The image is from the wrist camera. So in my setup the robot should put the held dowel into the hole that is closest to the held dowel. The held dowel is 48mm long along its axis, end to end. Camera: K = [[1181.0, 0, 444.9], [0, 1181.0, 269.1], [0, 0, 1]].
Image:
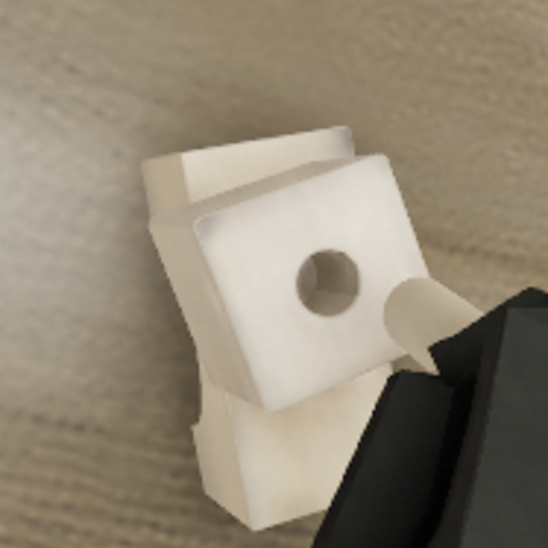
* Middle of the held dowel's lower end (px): (416, 311)
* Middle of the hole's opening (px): (329, 283)
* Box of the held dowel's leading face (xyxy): [381, 275, 450, 346]
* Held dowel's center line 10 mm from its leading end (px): (442, 332)
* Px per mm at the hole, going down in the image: 7.1
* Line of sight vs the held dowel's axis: 24°
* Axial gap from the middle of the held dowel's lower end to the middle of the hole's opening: 19.8 mm
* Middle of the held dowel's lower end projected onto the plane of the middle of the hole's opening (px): (357, 301)
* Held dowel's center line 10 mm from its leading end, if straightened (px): (451, 317)
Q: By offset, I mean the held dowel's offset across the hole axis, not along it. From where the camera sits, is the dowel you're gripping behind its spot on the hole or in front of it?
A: Behind
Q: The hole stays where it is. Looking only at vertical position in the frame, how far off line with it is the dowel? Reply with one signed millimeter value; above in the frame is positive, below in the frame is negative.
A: -1.8 mm
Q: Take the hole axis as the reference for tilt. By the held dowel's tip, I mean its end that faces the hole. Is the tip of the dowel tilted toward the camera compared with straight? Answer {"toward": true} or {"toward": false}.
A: {"toward": false}
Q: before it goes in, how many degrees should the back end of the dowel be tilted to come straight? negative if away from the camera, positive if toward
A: -4°
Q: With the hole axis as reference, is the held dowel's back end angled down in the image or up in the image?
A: Down
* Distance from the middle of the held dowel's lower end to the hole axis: 4.9 mm
